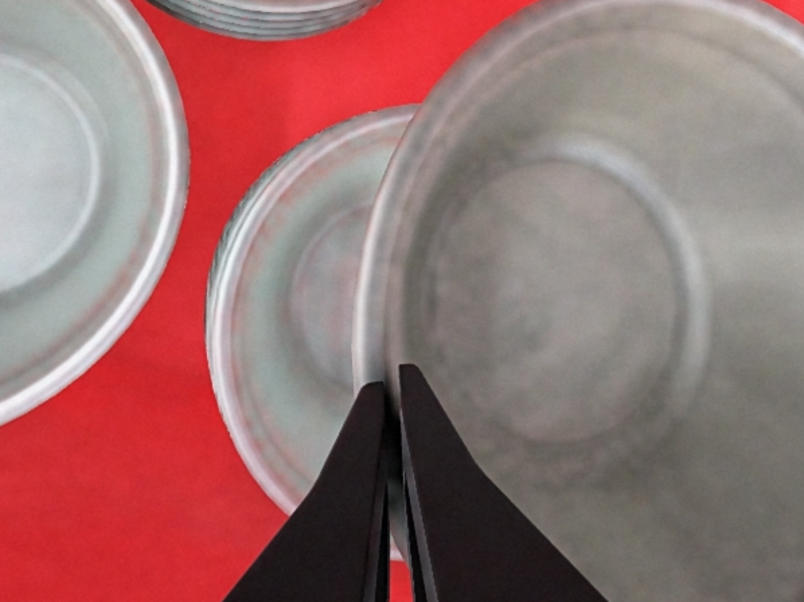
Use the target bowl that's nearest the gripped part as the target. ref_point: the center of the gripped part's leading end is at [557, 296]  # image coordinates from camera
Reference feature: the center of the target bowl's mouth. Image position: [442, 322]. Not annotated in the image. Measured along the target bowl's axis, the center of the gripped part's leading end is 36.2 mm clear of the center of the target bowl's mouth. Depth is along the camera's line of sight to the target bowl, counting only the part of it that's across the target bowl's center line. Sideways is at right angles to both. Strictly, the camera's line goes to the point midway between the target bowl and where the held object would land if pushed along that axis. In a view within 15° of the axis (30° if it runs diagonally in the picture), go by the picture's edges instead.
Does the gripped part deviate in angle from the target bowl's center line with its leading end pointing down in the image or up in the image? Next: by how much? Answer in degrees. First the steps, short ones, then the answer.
Leading end at [557, 296]
50 mm back along its center line: [692, 321]
If it were straight, that would be at [694, 332]
The difference has a component of 9.5 px up in the image
At about 4.85 px/mm, that's 9.5 / 4.85 = 2.0 mm
Its rear end leans asin(2.0 / 50) = 2° that way, so its leading end points down in the image
=> 2° down

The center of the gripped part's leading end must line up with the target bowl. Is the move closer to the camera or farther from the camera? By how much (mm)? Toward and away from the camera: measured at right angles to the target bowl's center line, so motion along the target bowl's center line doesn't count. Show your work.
Leading end at [557, 296], target bowl at [442, 322]
Gap along the axis ≈ 36.2 mm
Pushed straight in, it lands at [497, 280]
Its miss has a component of 40.1 px farther from the camera
Scale that way ≈ 2.73 px/mm
Offset = 40.1 / 2.73 = 14.7 mm
=> 14.7 mm closer

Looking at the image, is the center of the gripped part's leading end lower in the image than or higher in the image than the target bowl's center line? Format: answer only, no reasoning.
Higher

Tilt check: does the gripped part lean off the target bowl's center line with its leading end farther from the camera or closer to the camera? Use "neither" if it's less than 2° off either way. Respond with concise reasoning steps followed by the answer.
Leading end at [557, 296]
50 mm back along its center line: [692, 321]
If it were straight, that would be at [694, 332]
The difference has a component of 4.5 px closer to the camera
At about 4.07 px/mm, that's 4.5 / 4.07 = 1.1 mm
Its rear end leans asin(1.1 / 50) = 1° that way, so its leading end points farther from the camera
=> neither

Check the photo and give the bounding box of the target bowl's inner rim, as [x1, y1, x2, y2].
[233, 120, 617, 540]

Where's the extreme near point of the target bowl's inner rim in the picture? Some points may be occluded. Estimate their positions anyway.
[249, 254]

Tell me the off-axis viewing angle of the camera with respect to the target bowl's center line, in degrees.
25
